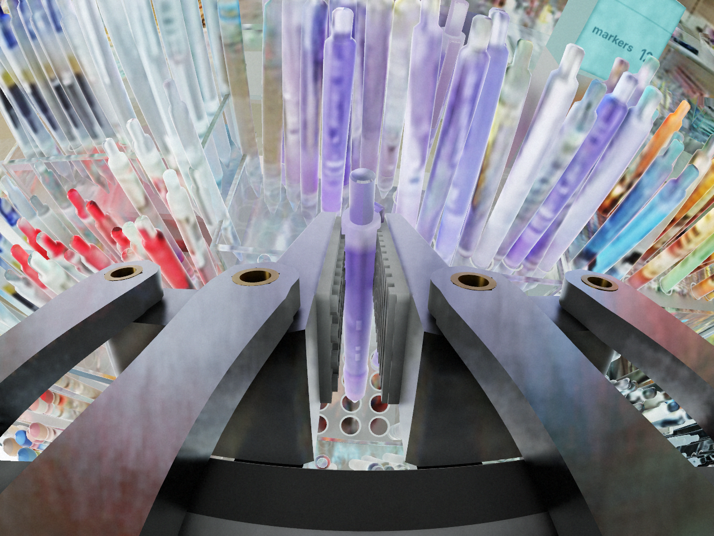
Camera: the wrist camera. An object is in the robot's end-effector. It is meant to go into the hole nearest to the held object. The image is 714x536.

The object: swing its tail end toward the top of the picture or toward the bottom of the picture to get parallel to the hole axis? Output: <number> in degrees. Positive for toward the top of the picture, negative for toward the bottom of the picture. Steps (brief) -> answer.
Leading end at [354, 401]
50 mm back along its center line: [356, 363]
If it were straight, that would be at [363, 387]
The difference has a component of 24.8 px toward the top of the picture
At about 2.28 px/mm, that's 24.8 / 2.28 = 10.9 mm
Its tail end leans asin(10.9 / 50) = 13° that way, so its leading end points toward the bottom of the picture
Answer: -13
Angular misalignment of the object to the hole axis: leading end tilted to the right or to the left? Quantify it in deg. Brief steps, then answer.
Leading end at [354, 401]
50 mm back along its center line: [356, 363]
If it were straight, that would be at [363, 387]
The difference has a component of 6.9 px to the left
At about 2.35 px/mm, that's 6.9 / 2.35 = 2.9 mm
Its tail end leans asin(2.9 / 50) = 3° that way, so its leading end points to the right
Answer: 3° right
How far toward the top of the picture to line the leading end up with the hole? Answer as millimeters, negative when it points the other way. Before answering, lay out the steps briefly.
Leading end at [354, 401], hole at [351, 402]
Gap along the axis ≈ 32.4 mm
Pushed straight in, it lands at [351, 407]
Its miss has a component of 5.0 px toward the bottom of the picture
Scale that way ≈ 1.53 px/mm
Offset = 5.0 / 1.53 = 3.3 mm
Answer: 3.3
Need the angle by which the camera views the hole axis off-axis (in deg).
8
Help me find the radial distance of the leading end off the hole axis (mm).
3.2
